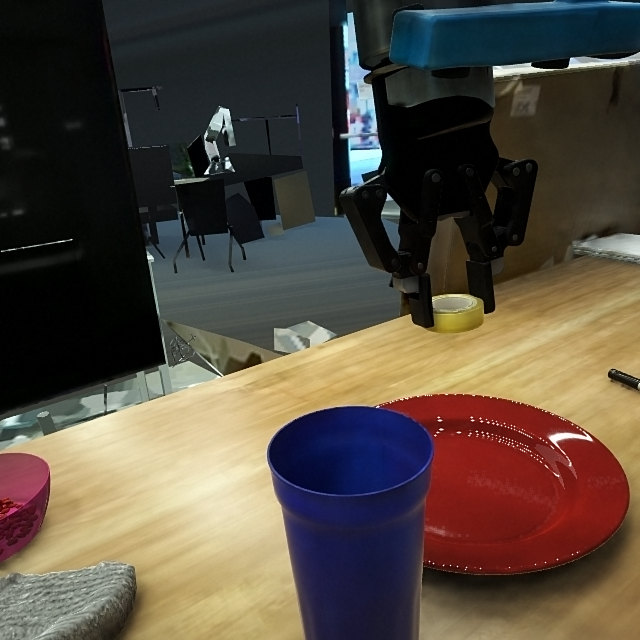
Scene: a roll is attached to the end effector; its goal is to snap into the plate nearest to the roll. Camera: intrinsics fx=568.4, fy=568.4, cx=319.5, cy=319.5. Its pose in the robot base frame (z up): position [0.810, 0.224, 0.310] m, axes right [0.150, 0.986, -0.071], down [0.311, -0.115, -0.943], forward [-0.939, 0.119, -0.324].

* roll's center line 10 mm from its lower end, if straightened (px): (451, 309)
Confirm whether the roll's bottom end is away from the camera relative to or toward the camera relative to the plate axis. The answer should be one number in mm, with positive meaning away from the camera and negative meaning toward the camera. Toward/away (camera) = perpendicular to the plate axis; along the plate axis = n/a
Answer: -45
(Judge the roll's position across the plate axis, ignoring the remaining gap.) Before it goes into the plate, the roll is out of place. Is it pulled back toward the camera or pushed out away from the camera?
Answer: Pulled back
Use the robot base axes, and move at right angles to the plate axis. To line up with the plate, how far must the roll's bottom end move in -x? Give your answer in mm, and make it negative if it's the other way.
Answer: 39
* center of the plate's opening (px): (461, 467)
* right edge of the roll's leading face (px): (484, 321)
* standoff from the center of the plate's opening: 151 mm
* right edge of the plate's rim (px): (586, 475)
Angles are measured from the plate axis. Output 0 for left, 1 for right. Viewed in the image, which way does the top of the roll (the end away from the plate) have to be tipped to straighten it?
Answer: 1
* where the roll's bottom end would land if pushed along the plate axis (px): (451, 498)
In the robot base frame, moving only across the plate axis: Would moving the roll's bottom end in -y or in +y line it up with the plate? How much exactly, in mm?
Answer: +y, 25 mm
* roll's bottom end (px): (451, 322)
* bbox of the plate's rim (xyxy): [346, 412, 587, 548]
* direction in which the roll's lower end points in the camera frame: [0.13, 0.94, 0.32]
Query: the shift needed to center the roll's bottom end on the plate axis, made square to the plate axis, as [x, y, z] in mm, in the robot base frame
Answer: [-38.8, 24.5, 0.0]
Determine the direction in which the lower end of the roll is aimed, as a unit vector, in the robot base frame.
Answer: [0.01, 0.06, -1.00]
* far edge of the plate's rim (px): (461, 412)
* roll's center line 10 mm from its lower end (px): (451, 309)
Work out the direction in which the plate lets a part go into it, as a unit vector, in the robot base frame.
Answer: [0.00, 0.00, -1.00]
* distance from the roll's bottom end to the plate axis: 46 mm
